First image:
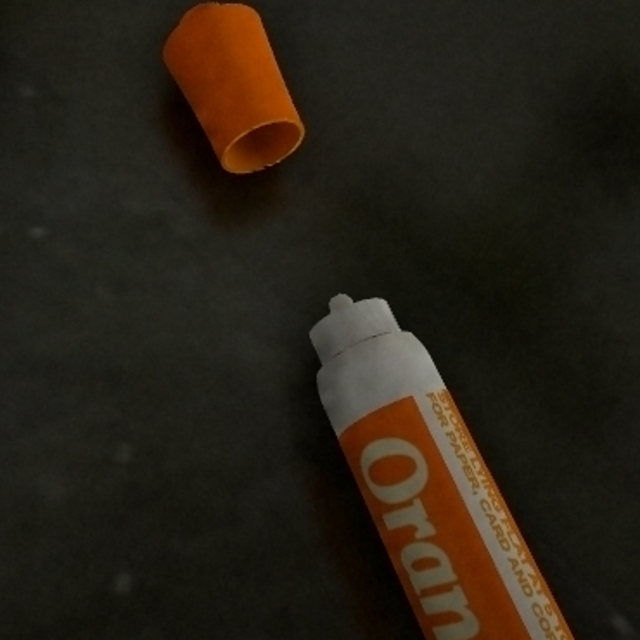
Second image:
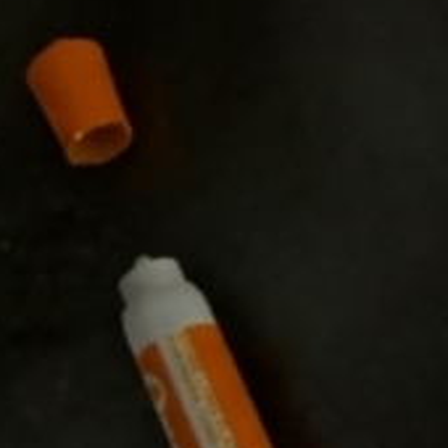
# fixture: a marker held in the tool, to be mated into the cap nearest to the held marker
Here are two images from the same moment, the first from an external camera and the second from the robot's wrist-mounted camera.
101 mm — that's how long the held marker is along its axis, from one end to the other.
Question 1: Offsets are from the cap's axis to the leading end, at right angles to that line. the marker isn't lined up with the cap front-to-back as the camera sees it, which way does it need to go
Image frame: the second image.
back, away from the camera

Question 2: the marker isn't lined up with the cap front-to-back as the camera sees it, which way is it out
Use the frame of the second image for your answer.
forward, toward the camera

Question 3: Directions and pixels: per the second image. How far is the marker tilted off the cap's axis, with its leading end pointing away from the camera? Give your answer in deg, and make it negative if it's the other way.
0

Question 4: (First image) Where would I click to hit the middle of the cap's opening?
(262, 147)

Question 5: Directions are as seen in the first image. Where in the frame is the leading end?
(336, 295)

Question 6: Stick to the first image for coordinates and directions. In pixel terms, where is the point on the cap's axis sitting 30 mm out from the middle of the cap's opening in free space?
(338, 304)

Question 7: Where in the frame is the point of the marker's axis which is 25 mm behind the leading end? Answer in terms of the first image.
(410, 451)

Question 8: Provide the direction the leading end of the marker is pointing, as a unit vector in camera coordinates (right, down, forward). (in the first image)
[-0.35, -0.82, 0.46]

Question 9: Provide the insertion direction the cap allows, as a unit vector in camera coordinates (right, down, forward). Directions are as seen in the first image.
[-0.35, -0.82, 0.45]

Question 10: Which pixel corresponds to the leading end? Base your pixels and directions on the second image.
(140, 257)

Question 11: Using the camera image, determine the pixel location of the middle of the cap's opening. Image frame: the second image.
(99, 144)

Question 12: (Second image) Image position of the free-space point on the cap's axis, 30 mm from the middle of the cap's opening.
(150, 260)

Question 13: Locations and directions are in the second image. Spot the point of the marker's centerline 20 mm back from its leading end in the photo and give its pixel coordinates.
(178, 345)

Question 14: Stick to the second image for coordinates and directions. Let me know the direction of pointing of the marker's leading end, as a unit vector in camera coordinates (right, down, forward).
[-0.40, -0.90, 0.19]

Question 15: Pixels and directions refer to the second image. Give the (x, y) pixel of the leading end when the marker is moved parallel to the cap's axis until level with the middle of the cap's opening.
(90, 143)

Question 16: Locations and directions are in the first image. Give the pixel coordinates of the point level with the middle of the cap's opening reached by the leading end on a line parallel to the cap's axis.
(261, 139)
